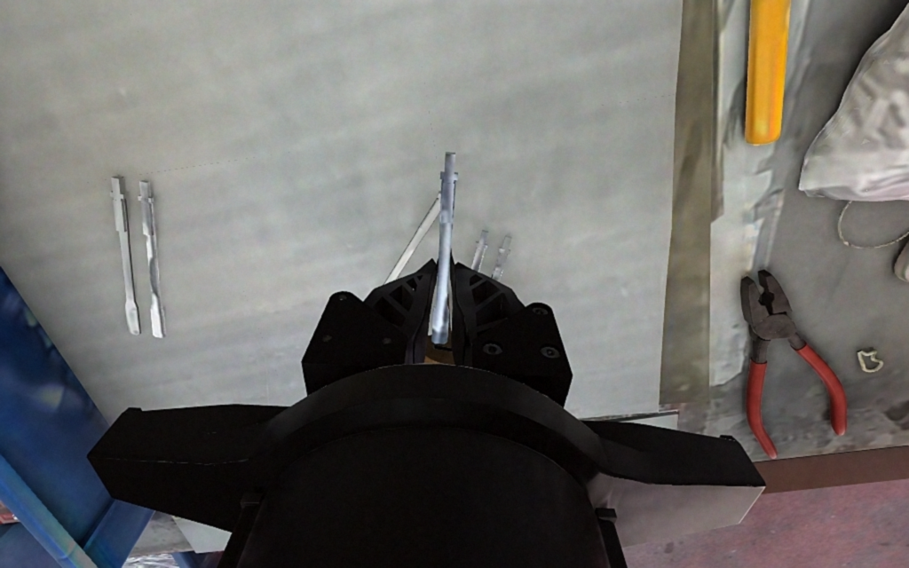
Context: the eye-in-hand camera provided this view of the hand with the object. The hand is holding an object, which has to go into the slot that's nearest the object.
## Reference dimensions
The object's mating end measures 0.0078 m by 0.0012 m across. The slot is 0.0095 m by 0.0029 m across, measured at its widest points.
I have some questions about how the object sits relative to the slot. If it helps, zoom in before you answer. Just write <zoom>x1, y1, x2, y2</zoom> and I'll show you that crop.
<zoom>390, 280, 490, 380</zoom>
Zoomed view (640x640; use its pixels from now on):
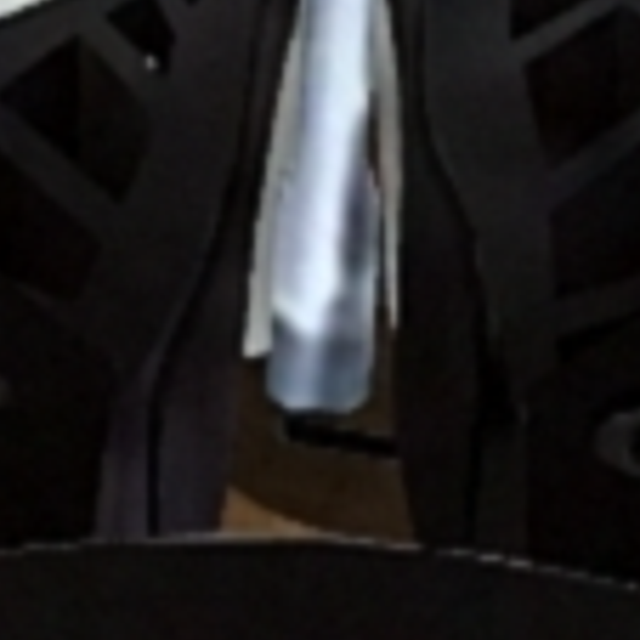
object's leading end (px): (317, 407)
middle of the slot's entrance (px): (345, 440)
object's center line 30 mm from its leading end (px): (335, 82)
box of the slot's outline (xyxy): [285, 419, 405, 460]
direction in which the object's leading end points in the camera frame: [-0.06, 0.85, 0.53]
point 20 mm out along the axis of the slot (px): (401, 224)
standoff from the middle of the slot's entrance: 2.7 mm
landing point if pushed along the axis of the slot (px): (310, 436)
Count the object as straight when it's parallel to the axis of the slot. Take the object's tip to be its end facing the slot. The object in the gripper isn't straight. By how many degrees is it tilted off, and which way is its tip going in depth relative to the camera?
6°, tip away from the camera
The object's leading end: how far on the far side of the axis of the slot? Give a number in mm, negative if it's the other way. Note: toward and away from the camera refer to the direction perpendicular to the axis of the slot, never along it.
-0.7
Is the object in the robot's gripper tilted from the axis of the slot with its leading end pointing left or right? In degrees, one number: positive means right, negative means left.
8
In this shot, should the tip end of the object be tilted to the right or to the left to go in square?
It should be tilted to the left.
